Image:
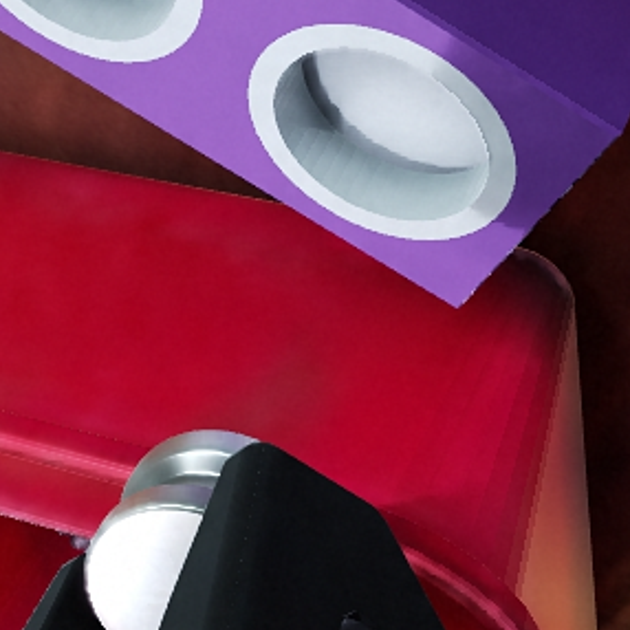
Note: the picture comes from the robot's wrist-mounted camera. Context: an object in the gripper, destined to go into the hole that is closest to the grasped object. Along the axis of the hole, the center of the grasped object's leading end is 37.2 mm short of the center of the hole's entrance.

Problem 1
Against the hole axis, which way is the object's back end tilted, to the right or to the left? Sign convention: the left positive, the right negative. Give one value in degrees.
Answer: -0.5
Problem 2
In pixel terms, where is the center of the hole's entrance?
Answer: (379, 138)
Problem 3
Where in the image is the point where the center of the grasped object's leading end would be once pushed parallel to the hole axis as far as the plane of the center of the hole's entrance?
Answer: (397, 196)
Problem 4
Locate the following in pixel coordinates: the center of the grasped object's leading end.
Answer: (228, 517)
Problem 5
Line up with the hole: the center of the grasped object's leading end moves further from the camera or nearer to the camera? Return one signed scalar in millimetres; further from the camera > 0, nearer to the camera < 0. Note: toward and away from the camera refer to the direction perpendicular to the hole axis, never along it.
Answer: -6
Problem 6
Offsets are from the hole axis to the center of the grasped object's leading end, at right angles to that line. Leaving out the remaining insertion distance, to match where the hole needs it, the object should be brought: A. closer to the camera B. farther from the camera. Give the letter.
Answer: A
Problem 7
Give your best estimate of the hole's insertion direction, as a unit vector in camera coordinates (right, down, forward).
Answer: [0.39, -0.74, 0.55]
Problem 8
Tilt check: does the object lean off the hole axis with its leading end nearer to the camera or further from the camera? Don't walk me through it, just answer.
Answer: Further
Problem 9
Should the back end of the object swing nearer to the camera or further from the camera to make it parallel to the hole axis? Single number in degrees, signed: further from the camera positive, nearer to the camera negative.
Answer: 25.5
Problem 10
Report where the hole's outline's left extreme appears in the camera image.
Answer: (276, 83)
